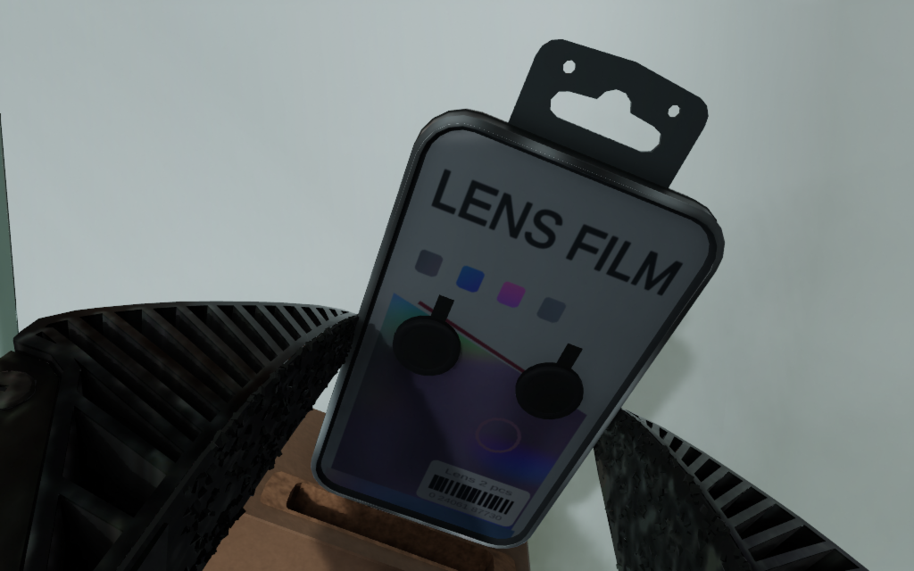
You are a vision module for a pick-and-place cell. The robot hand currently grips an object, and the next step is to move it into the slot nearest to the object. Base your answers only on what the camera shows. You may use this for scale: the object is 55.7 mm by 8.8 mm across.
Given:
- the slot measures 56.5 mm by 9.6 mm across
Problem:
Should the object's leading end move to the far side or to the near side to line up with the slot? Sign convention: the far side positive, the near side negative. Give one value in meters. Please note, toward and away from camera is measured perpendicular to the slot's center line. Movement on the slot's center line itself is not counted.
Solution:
0.002
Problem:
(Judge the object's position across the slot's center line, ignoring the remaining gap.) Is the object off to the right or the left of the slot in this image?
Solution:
The right
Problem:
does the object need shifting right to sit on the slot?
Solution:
no
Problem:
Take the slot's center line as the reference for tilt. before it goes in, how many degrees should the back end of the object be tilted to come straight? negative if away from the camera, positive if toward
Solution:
-8.9°
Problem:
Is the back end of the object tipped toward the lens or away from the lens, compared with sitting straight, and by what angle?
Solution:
Toward the lens, 8.9°
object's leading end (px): [414, 508]
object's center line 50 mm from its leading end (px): [491, 355]
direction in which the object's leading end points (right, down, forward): [-0.35, 0.82, 0.45]
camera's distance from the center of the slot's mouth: 14.6 cm
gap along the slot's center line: 0.011 m
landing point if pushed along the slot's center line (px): [398, 541]
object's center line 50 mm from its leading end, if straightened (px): [495, 338]
